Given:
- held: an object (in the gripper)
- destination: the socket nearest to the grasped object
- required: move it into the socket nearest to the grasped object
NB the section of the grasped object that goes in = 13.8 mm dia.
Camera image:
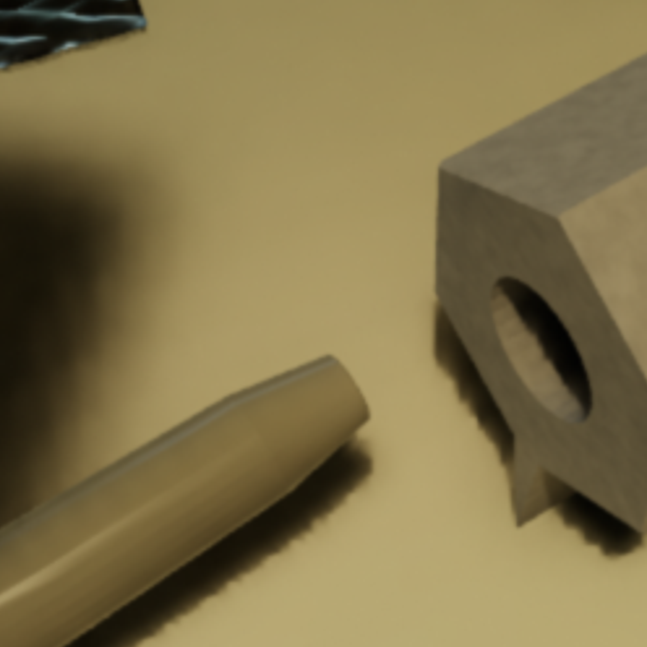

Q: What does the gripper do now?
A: Tilt the object's rear end 3 deg toward the top of the picture and 5 deg to the near side, pivoting on its leading end. Move the object 6.8 mm toward the bottom of the picture and 8.8 mm to the near side. Then push it straight in.

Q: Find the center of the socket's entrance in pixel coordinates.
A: (539, 350)

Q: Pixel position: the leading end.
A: (350, 386)

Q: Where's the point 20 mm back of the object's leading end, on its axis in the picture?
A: (194, 484)

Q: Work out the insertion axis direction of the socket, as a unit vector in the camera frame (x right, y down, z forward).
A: [0.84, -0.47, 0.28]

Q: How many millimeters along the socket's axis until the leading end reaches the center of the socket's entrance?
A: 17.7 mm

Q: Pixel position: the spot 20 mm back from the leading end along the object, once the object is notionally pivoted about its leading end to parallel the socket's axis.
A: (191, 475)

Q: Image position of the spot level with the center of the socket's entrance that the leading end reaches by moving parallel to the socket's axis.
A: (482, 311)
